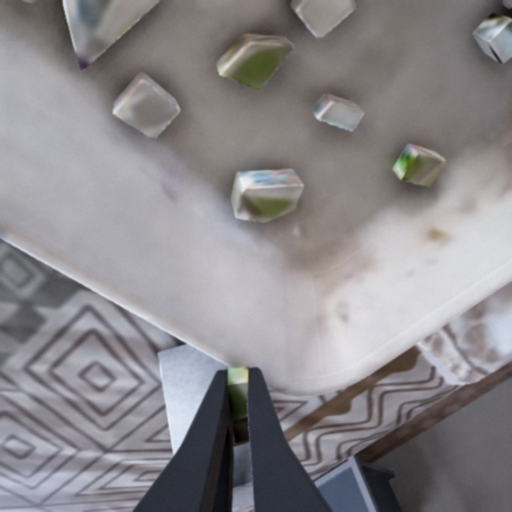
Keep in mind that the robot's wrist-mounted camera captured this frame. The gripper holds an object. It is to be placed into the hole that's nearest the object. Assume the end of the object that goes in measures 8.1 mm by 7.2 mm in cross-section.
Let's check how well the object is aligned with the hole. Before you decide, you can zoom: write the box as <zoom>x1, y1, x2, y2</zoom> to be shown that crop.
<zoom>160, 330, 310, 480</zoom>
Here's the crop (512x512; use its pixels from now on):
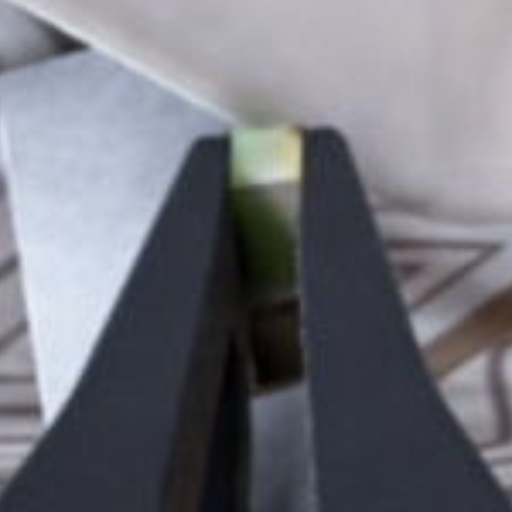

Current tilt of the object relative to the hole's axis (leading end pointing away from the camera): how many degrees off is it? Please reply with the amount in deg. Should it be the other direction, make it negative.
-22

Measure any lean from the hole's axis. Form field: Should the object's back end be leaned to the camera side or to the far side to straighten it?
The back end should be leaned 22° to the camera side.

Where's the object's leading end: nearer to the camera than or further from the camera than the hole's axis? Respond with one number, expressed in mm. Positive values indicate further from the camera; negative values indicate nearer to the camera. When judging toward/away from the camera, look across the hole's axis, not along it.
-2.8

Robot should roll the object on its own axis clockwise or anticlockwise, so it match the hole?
anticlockwise

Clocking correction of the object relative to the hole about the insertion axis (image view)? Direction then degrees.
CCW 7 deg

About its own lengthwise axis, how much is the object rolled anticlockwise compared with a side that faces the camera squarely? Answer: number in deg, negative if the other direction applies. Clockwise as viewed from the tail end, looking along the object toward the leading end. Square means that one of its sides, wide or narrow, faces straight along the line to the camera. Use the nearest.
0

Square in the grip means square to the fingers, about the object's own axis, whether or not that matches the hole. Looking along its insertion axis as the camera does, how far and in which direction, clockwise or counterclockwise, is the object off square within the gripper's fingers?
It's 7° counterclockwise off square in the fingers.

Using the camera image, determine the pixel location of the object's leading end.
(278, 274)

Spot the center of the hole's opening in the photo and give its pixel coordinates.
(291, 322)

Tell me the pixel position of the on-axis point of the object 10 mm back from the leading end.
(265, 176)

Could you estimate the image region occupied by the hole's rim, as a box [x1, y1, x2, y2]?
[230, 259, 354, 388]

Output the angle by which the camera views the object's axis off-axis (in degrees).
51

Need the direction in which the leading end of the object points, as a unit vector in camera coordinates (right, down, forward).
[0.10, 0.93, 0.36]

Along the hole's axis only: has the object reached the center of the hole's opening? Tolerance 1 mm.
No

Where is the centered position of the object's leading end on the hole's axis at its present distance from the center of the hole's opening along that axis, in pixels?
(274, 244)

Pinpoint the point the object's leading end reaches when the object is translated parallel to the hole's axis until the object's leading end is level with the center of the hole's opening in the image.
(295, 350)
